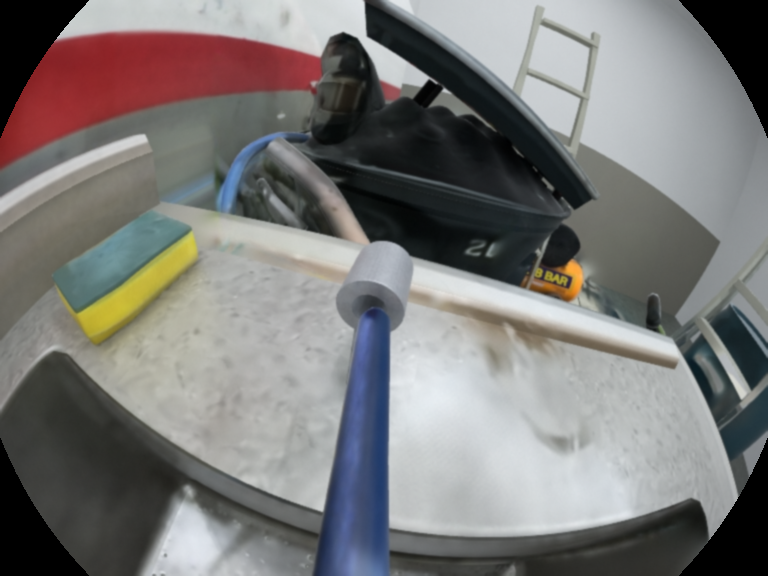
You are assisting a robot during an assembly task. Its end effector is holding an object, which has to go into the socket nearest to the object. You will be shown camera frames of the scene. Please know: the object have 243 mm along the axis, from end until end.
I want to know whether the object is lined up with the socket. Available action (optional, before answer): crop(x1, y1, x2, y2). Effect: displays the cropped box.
crop(290, 250, 460, 420)
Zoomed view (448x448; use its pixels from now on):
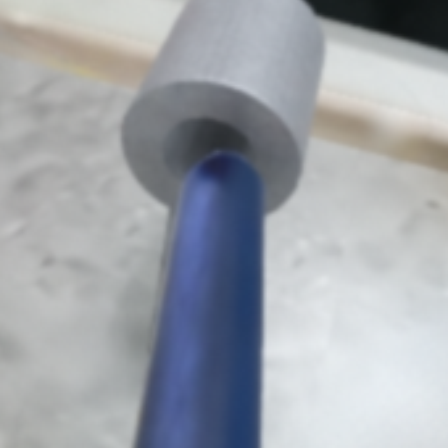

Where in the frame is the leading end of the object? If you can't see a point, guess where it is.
(226, 166)

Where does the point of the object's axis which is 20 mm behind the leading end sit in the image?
(214, 287)

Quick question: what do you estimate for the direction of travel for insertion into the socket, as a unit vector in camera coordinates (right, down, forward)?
[0.19, -0.57, 0.80]

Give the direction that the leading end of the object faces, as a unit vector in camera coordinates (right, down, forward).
[0.04, -0.56, 0.83]

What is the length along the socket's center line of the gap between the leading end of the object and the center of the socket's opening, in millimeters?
1.1 mm

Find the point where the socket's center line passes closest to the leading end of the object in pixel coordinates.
(207, 163)

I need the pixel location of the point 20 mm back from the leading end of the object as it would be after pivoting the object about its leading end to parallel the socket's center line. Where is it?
(186, 288)

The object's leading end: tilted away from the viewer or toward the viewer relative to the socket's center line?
away

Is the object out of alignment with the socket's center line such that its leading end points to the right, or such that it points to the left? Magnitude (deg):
left, 8 deg

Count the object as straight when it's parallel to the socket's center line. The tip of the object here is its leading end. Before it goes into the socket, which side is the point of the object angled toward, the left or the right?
It's angled toward the left.
